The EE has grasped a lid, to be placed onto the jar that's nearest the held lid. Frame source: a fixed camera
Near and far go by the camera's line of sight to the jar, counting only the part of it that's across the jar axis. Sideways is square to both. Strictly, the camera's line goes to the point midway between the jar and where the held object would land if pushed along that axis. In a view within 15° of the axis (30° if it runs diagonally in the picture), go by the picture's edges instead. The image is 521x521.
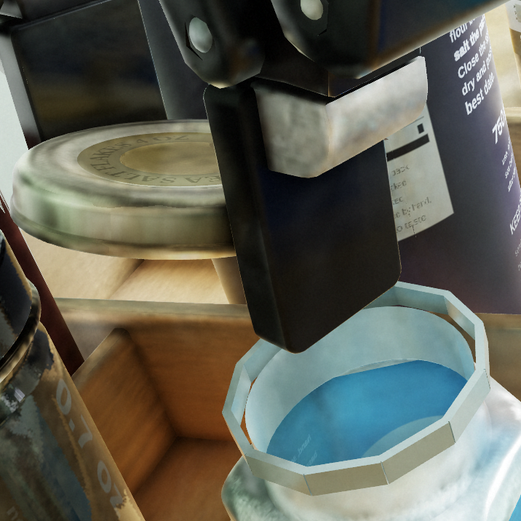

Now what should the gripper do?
Swing the lid's upper end 19° left and 9° to the near side, pivoting on its bottom. Shift the lid 14.0 mm right and 10.7 mm to the near side. Then push it straight on.
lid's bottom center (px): (195, 200)
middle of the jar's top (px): (355, 366)
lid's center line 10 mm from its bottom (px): (194, 135)
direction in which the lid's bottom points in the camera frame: [-0.06, 0.97, 0.22]
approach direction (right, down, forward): [0.20, 0.87, 0.46]
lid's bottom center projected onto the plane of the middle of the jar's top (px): (258, 361)
